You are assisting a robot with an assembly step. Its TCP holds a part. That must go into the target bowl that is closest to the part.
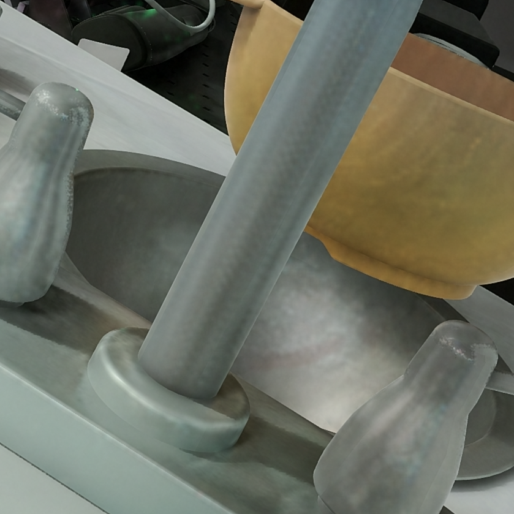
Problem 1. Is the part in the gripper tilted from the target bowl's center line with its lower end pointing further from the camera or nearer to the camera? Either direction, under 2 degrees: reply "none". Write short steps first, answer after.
Lower end at (357, 239)
50 mm back along its center line: (429, 88)
If it were straight, that would be at (436, 95)
The difference has a component of 4.0 px further from the camera
At about 0.77 px/mm, that's 4.0 / 0.77 = 5.2 mm
Its top leans asin(5.2 / 50) = 6° that way, so its lower end points nearer to the camera
Final answer: Nearer
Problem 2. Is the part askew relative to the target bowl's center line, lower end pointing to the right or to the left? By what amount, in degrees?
3 degrees right
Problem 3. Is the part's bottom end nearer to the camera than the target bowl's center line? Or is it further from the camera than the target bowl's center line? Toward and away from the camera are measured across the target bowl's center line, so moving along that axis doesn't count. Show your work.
Lower end at (357, 239), target bowl at (279, 297)
Gap along the axis ≈ 20.1 mm
Pushed straight in, it lands at (327, 294)
Its miss has a component of 25.4 px further from the camera
Scale that way ≈ 1.22 px/mm
Offset = 25.4 / 1.22 = 20.8 mm
Final answer: Further
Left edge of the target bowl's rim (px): (66, 180)
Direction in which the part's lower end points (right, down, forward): [-0.40, 0.88, 0.26]
